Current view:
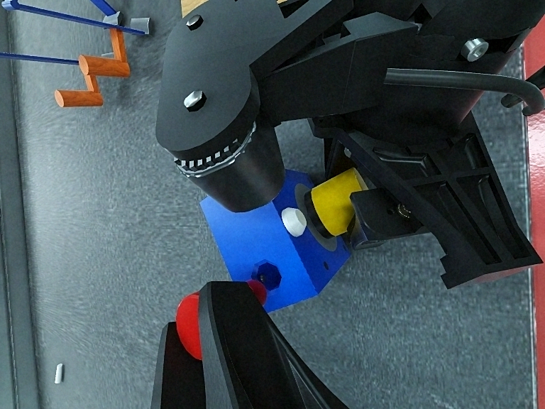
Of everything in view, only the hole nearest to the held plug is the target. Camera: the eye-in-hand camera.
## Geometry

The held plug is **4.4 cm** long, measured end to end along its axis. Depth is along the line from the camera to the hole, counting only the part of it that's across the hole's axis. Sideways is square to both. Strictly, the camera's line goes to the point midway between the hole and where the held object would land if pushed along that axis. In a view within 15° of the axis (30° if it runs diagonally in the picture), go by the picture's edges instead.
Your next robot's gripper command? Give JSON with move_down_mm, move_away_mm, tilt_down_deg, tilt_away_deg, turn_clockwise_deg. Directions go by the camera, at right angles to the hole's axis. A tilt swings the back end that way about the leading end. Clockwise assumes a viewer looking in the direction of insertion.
{"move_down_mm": -4.0, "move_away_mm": 2.6, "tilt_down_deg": 2, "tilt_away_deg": -1, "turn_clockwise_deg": 0}
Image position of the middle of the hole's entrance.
(266, 277)
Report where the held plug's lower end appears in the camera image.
(257, 291)
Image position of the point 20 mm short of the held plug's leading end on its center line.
(234, 305)
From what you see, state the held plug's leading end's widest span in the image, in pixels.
25
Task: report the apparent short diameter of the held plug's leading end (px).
19
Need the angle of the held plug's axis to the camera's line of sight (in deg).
40
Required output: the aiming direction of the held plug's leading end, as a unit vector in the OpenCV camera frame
[0.51, -0.02, 0.86]
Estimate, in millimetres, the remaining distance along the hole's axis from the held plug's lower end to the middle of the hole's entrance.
18 mm
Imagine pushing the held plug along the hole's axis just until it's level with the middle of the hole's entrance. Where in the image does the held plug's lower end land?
(273, 281)
